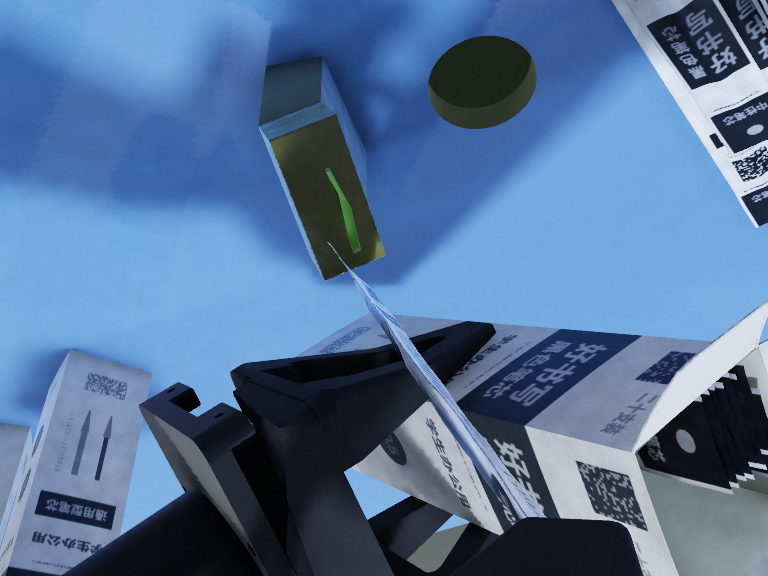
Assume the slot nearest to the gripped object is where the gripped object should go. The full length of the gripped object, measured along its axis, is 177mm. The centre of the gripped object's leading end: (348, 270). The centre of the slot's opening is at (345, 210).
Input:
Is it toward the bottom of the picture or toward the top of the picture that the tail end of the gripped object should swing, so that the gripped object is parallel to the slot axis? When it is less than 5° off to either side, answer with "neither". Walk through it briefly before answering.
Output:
Leading end at (348, 270)
50 mm back along its center line: (385, 321)
If it were straight, that would be at (389, 330)
The difference has a component of 8.9 px toward the top of the picture
At about 3.37 px/mm, that's 8.9 / 3.37 = 2.6 mm
Its tail end leans asin(2.6 / 50) = 3° that way, so its leading end points toward the bottom of the picture
So: neither
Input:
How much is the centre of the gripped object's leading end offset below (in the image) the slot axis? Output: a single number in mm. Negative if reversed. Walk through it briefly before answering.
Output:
Leading end at (348, 270), slot at (345, 210)
Gap along the axis ≈ 5.1 mm
Pushed straight in, it lands at (345, 265)
Its miss has a component of 55.7 px toward the bottom of the picture
Scale that way ≈ 2.89 px/mm
Offset = 55.7 / 2.89 = 19.3 mm
So: +19.3
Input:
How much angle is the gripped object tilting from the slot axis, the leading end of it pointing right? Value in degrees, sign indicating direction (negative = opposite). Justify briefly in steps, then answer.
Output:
Leading end at (348, 270)
50 mm back along its center line: (385, 321)
If it were straight, that would be at (389, 330)
The difference has a component of 3.6 px left
At about 3.56 px/mm, that's 3.6 / 3.56 = 1.0 mm
Its tail end leans asin(1.0 / 50) = 1° that way, so its leading end points right
So: +1
